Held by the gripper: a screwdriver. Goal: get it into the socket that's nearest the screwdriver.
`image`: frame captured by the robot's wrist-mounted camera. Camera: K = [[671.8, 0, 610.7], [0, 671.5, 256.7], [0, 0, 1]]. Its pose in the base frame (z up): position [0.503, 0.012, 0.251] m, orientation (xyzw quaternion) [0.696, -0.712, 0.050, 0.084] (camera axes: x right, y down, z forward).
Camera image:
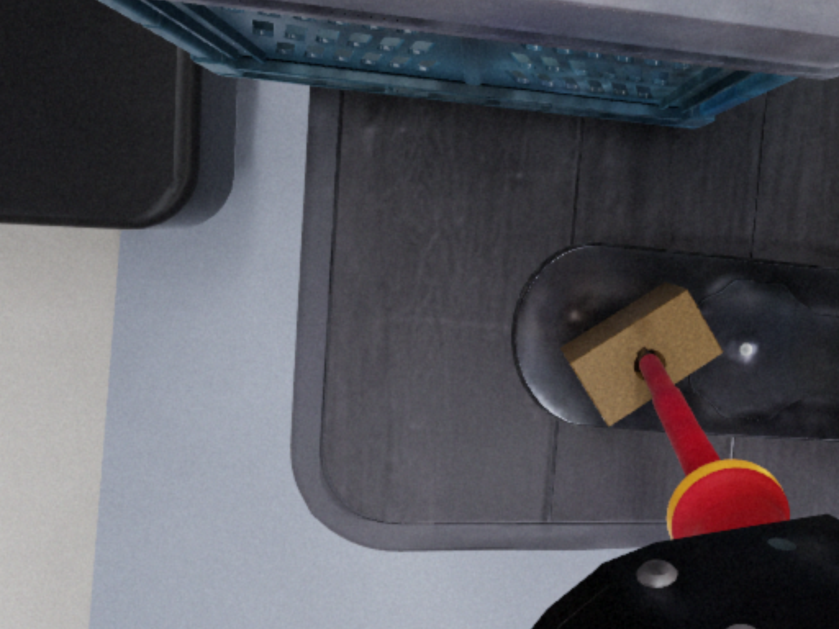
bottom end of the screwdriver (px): [642, 349]
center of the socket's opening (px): [650, 365]
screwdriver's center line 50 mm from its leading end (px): [668, 404]
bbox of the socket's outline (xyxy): [633, 349, 666, 381]
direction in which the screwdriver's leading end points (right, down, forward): [-0.12, -0.19, 0.97]
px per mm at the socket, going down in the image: 2.6
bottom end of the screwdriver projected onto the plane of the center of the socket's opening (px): [638, 346]
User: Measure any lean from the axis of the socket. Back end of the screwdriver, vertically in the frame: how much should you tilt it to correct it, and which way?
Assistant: 8°, up
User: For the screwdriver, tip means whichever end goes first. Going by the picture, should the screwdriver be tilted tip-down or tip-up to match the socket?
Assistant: tip-down
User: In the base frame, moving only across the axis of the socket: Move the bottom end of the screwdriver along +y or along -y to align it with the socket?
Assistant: -y
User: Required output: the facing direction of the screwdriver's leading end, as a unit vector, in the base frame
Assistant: [0.14, -0.07, -0.99]
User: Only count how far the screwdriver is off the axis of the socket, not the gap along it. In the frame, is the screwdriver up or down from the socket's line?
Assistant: It's up from the line in the frame.
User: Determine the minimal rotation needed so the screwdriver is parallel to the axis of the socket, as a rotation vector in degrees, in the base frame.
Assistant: [4, 8, 0]
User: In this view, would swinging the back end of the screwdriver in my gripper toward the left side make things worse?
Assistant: Yes
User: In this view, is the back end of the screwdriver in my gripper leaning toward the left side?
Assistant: Yes
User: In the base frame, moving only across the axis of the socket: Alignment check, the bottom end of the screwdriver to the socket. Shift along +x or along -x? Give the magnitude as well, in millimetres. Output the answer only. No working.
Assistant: -x, 7.5 mm
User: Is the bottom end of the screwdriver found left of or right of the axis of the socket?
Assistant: left
